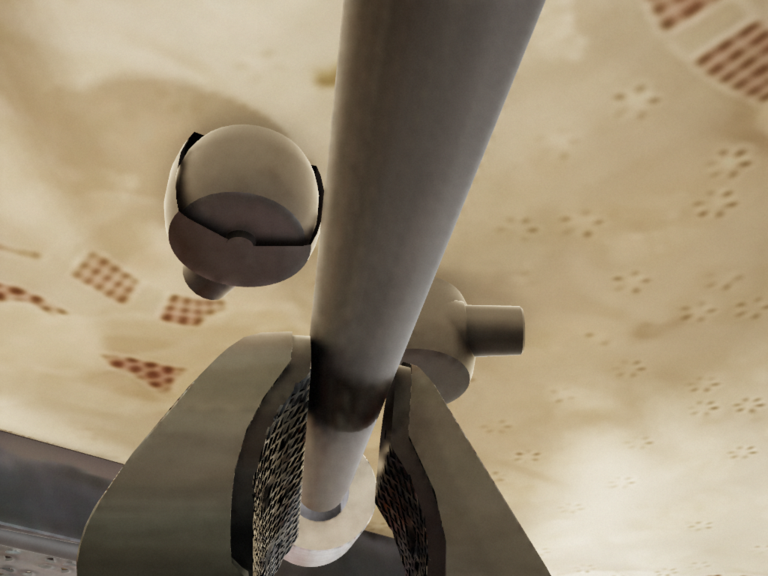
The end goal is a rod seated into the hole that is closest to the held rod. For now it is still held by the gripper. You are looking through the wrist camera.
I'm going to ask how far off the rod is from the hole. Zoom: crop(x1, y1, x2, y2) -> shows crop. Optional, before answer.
crop(230, 420, 380, 570)
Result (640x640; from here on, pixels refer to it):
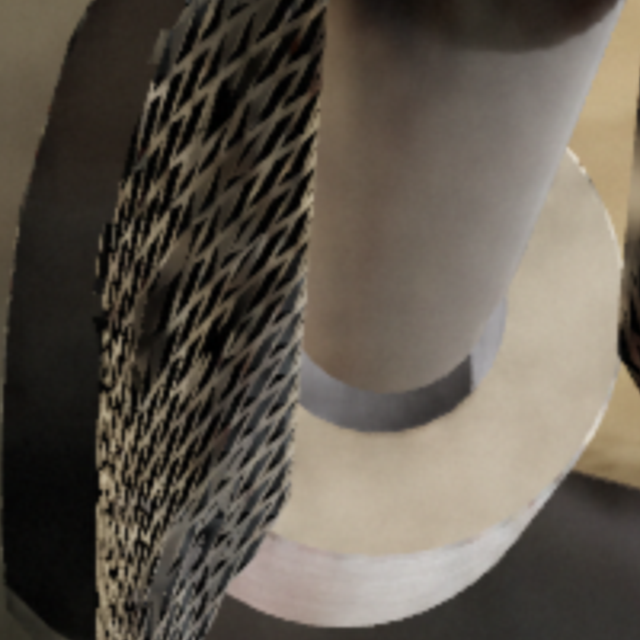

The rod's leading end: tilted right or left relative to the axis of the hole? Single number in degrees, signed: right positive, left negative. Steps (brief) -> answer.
Leading end at (387, 286)
50 mm back along its center line: (436, 89)
If it were straight, that would be at (451, 99)
The difference has a component of 15.3 px left
At about 20.7 px/mm, that's 15.3 / 20.7 = 0.7 mm
Its back end leans asin(0.7 / 50) = 1° that way, so its leading end points right
Answer: 1

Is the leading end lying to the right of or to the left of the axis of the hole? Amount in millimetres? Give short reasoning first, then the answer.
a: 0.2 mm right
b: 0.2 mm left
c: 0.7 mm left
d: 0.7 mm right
Leading end at (387, 286), hole at (380, 302)
Gap along the axis ≈ 19.7 mm
Pushed straight in, it lands at (369, 341)
Its miss has a component of 10.1 px left
Scale that way ≈ 15.34 px/mm
Offset = 10.1 / 15.34 = 0.7 mm
Answer: c

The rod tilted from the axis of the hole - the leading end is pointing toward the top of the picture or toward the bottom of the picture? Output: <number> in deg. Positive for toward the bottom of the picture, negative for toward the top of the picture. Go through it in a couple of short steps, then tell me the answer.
Leading end at (387, 286)
50 mm back along its center line: (436, 89)
If it were straight, that would be at (451, 99)
The difference has a component of 9.6 px toward the top of the picture
At about 20.49 px/mm, that's 9.6 / 20.49 = 0.5 mm
Its back end leans asin(0.5 / 50) = 1° that way, so its leading end points toward the bottom of the picture
Answer: 1

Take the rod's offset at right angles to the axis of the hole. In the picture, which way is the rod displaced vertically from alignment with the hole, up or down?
Down

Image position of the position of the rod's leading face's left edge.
(281, 284)

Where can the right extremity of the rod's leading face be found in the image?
(493, 288)

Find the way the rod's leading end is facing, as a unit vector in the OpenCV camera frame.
[-0.11, 0.40, 0.91]
